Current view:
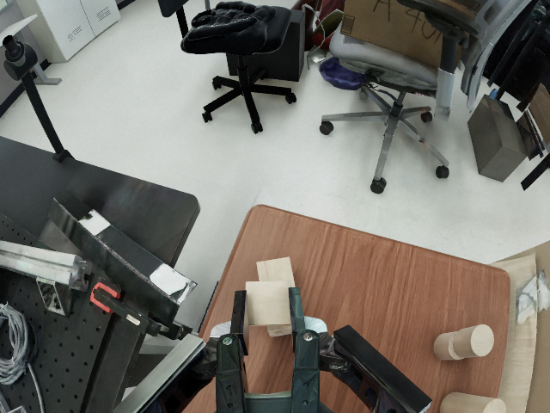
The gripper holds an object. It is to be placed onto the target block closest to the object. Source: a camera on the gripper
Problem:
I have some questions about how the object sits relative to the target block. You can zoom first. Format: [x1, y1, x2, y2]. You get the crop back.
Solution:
[210, 250, 310, 350]
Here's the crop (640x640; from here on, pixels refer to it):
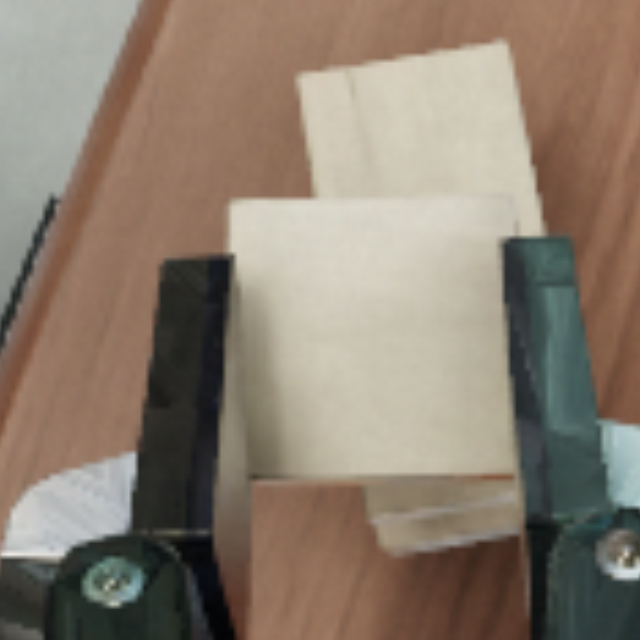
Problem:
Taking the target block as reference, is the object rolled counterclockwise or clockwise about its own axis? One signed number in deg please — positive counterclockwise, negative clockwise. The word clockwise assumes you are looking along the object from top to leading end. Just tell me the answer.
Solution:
-1
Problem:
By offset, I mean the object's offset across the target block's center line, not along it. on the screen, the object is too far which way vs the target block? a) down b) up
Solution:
a
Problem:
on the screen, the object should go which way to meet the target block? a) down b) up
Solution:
b
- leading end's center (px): (381, 353)
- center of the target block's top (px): (376, 327)
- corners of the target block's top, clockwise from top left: (243, 201), (500, 189), (516, 456), (248, 466)
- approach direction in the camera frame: [0.03, 0.48, 0.88]
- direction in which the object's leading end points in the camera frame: [0.03, 0.47, 0.88]
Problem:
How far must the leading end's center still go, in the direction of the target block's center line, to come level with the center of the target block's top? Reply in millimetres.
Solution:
Hard to tell from nearly end-on: about 0 to 21 mm. A side view would settle it.
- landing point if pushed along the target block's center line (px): (384, 360)
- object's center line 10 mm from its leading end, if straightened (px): (376, 339)
